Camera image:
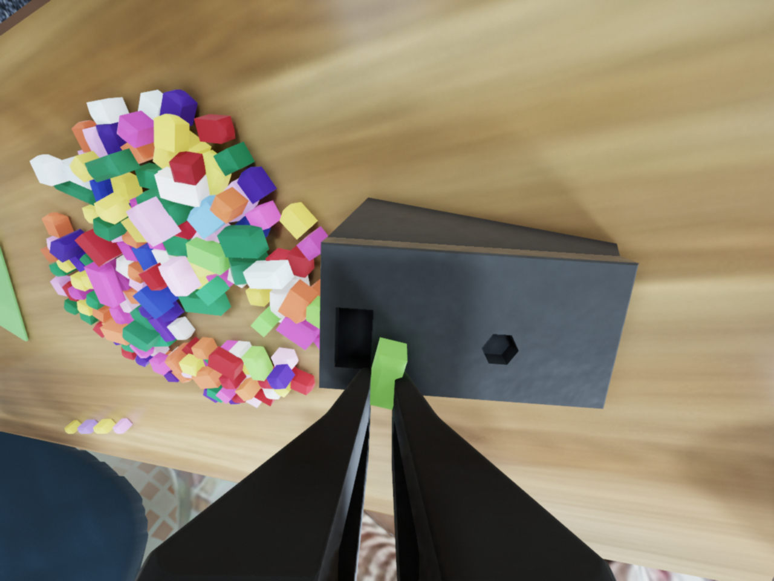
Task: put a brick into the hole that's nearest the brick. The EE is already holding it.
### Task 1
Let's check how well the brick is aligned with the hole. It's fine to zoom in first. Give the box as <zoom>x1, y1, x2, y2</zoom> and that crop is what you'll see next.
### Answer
<zoom>290, 270, 460, 440</zoom>
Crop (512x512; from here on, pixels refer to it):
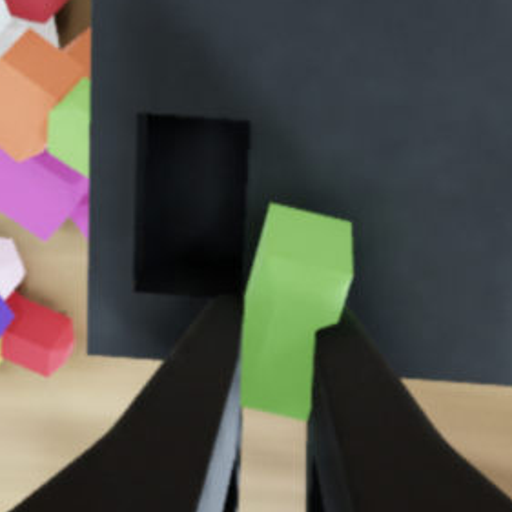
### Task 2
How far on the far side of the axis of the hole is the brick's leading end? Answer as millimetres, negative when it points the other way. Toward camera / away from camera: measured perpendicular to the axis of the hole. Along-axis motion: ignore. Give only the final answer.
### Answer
5
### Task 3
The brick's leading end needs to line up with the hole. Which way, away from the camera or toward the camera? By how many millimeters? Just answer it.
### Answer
toward, 5 mm
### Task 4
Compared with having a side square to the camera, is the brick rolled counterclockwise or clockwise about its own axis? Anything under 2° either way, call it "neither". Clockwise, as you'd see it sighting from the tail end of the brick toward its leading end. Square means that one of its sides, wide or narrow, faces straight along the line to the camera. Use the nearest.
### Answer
clockwise
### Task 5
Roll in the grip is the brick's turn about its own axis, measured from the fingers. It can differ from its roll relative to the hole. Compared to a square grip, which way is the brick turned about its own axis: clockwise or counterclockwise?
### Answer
clockwise
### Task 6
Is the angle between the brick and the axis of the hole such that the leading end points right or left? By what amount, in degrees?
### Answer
left, 1.1°
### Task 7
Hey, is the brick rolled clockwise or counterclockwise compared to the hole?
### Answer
clockwise
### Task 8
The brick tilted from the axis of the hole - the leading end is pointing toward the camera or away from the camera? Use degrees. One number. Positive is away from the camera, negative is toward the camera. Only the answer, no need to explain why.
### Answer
-4.8
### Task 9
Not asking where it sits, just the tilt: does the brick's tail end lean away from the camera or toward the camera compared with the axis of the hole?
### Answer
away
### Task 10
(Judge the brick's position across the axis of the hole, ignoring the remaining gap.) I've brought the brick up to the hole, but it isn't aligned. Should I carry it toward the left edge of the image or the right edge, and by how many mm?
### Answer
The left edge, 11 mm
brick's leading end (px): (290, 283)
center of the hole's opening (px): (190, 208)
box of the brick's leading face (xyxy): [231, 202, 351, 359]
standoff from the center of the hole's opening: 3 mm
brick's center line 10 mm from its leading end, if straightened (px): (285, 334)
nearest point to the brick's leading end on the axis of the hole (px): (186, 220)
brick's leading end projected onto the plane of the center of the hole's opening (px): (291, 270)
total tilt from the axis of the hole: 4.9°
